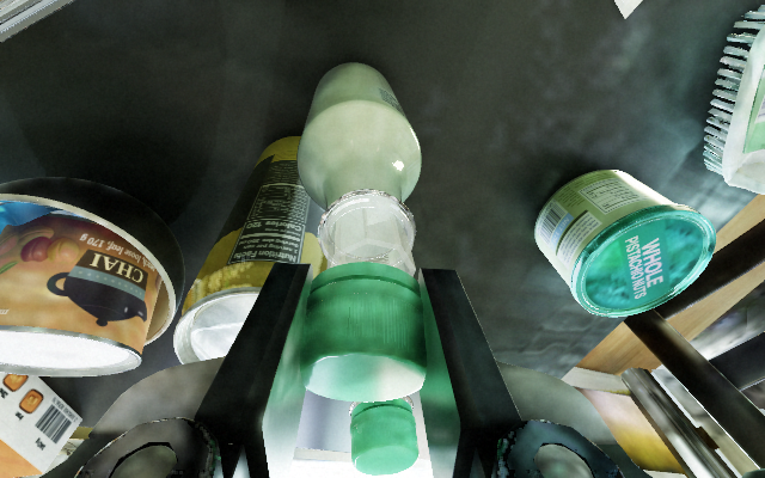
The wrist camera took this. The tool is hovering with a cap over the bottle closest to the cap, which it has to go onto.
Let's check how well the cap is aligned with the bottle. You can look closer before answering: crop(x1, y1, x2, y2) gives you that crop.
crop(270, 190, 500, 420)
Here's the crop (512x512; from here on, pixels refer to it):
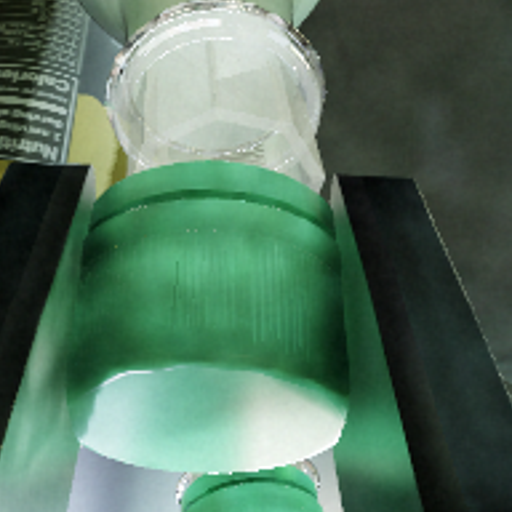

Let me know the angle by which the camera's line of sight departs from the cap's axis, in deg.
56.5 degrees

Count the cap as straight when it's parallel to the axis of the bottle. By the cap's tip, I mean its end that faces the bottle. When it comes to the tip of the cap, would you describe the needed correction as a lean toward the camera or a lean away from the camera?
Away

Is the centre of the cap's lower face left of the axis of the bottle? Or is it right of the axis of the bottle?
left

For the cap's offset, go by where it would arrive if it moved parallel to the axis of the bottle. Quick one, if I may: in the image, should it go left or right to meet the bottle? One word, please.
right

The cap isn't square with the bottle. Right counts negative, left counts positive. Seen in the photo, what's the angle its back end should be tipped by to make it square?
-5.4°

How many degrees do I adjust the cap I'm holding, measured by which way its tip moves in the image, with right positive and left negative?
-5.4°

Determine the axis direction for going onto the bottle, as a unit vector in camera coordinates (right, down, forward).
[-0.09, -0.56, 0.82]

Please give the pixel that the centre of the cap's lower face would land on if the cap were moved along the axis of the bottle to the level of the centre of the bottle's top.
[209, 193]

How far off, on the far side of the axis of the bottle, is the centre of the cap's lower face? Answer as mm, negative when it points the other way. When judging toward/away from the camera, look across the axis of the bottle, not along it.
0.3

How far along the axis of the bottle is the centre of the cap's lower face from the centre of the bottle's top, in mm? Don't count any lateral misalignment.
6.9 mm

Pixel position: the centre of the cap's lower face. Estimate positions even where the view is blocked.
[212, 239]

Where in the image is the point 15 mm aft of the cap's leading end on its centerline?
[207, 388]

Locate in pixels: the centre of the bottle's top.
[225, 190]

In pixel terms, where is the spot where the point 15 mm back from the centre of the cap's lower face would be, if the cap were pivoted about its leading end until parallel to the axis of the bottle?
[222, 366]
